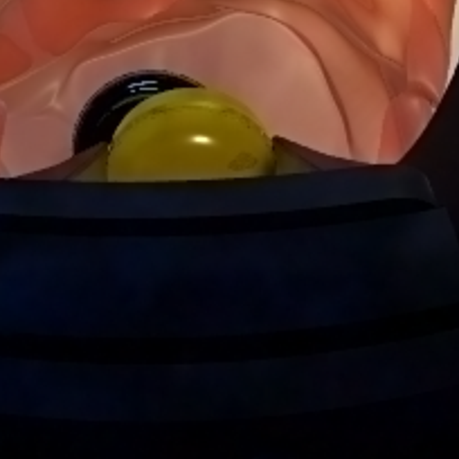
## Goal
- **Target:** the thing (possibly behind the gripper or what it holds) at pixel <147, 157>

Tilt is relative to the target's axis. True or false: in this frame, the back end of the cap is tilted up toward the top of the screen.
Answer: False
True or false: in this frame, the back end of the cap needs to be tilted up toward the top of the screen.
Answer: True
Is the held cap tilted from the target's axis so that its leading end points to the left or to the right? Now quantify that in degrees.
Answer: left, 1 deg
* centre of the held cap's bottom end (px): (191, 161)
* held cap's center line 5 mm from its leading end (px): (191, 170)
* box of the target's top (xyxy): [87, 99, 208, 214]
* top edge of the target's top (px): (147, 99)
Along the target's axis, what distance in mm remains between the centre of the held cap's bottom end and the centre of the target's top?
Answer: Unclear when looking along the axis: probably 6 to 25 mm. A side view would settle it.
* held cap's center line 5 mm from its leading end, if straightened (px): (191, 163)
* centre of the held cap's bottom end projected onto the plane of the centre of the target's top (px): (191, 157)
